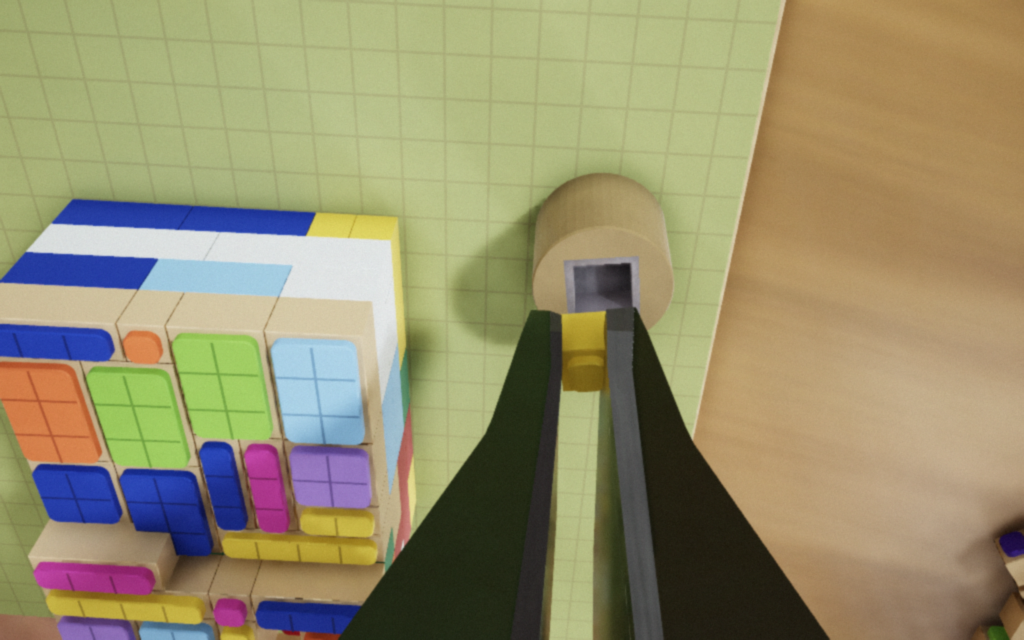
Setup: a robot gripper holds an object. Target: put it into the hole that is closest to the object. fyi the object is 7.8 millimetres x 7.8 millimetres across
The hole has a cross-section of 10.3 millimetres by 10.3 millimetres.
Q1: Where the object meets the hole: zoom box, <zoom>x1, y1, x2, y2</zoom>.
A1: <zoom>480, 220, 700, 440</zoom>
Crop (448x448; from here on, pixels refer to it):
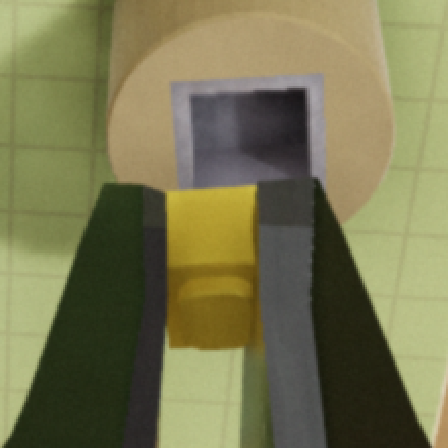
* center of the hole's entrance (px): [249, 141]
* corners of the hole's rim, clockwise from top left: [186, 94], [308, 87], [311, 186], [193, 192]
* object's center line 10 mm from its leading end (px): [217, 310]
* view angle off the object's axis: 36°
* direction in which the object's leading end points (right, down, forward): [0.06, -0.58, 0.81]
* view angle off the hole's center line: 34°
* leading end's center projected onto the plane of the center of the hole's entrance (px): [213, 106]
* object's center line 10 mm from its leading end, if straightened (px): [217, 311]
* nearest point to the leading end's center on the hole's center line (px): [255, 266]
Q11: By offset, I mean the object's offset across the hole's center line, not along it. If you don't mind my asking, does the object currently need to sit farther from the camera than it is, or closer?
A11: farther
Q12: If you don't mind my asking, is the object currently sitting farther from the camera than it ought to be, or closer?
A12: closer
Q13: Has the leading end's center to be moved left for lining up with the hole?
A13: no
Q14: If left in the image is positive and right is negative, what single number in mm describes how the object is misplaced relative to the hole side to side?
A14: +3.0 mm
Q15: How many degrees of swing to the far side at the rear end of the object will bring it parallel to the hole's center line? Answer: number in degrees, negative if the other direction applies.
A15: 1
